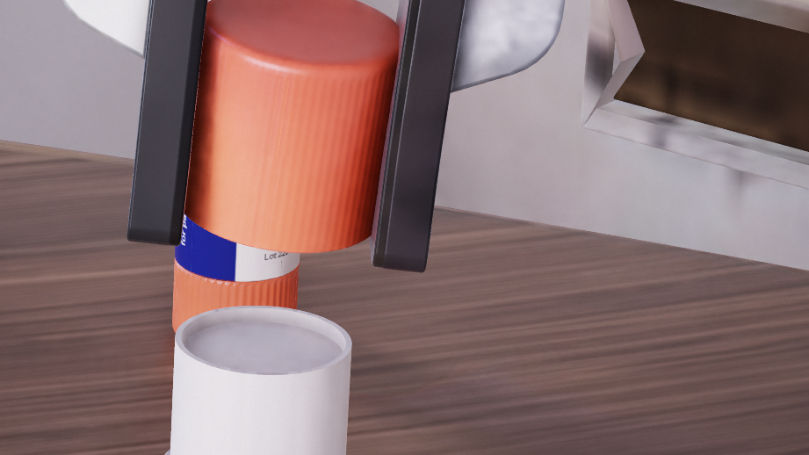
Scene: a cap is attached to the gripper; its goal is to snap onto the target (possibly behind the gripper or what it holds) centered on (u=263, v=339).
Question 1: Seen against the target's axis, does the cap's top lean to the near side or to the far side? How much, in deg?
near side, 5°
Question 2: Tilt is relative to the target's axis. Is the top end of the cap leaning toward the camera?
Yes
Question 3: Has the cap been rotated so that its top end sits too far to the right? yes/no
yes
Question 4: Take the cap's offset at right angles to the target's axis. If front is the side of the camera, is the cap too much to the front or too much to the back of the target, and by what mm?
Too much to the front, 9 mm.
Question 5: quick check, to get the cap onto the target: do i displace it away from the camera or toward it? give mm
away from the camera, 9 mm
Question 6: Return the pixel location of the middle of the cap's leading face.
(276, 205)
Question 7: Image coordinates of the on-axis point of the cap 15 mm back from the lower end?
(293, 99)
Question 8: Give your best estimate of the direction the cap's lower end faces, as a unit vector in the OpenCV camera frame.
[-0.14, 0.88, 0.45]
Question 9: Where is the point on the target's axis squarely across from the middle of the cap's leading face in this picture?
(271, 179)
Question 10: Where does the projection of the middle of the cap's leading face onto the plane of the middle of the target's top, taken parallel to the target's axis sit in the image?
(269, 367)
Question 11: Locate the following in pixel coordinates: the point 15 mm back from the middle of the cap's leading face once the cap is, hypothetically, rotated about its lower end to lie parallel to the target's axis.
(282, 94)
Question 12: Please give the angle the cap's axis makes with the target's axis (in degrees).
7°
